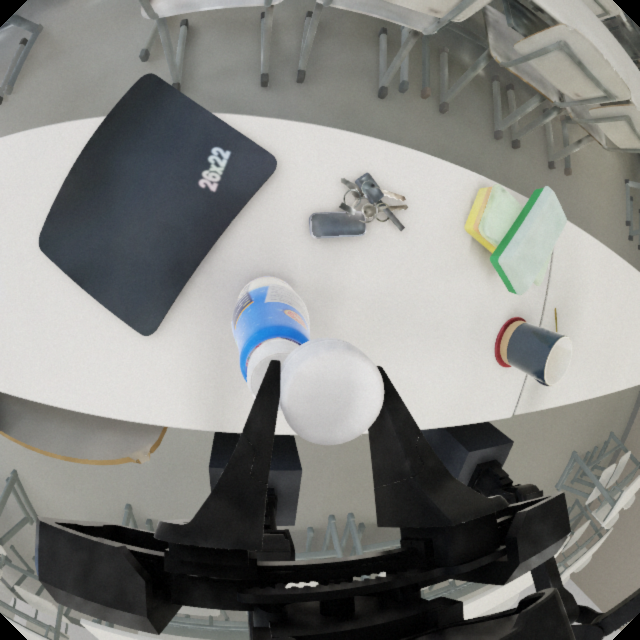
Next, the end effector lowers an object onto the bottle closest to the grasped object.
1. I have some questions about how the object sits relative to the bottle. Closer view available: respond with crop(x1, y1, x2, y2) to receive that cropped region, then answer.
crop(230, 260, 430, 460)
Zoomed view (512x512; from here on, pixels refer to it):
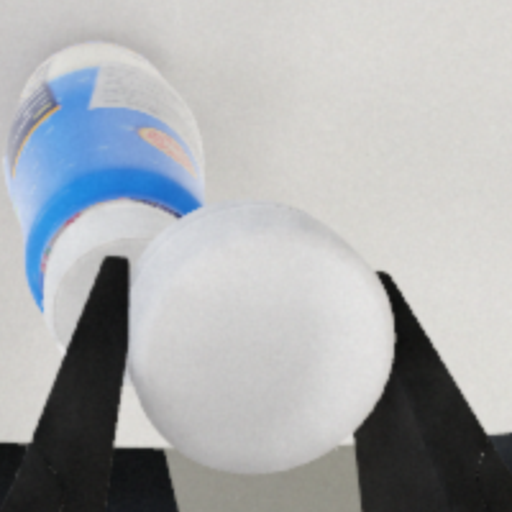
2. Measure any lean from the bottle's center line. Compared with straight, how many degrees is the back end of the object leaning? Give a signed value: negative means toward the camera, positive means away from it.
-5.9°
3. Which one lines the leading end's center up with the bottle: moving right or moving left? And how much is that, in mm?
left, 18.3 mm
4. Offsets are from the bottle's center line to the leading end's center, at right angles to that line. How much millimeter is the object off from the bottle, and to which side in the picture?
18.3 mm to the right
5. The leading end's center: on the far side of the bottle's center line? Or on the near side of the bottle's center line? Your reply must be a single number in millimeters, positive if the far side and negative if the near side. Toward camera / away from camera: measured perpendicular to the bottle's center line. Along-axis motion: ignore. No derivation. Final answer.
-2.5
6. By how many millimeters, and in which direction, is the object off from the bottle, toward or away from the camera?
2.5 mm toward the camera
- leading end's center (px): (241, 315)
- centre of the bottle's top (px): (132, 313)
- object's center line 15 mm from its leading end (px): (263, 348)
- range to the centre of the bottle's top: 14.8 cm
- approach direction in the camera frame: [-0.20, -0.23, 0.95]
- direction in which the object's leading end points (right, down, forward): [-0.20, -0.12, 0.97]
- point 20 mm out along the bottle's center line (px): (143, 363)
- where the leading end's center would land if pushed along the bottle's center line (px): (219, 271)
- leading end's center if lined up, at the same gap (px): (143, 363)
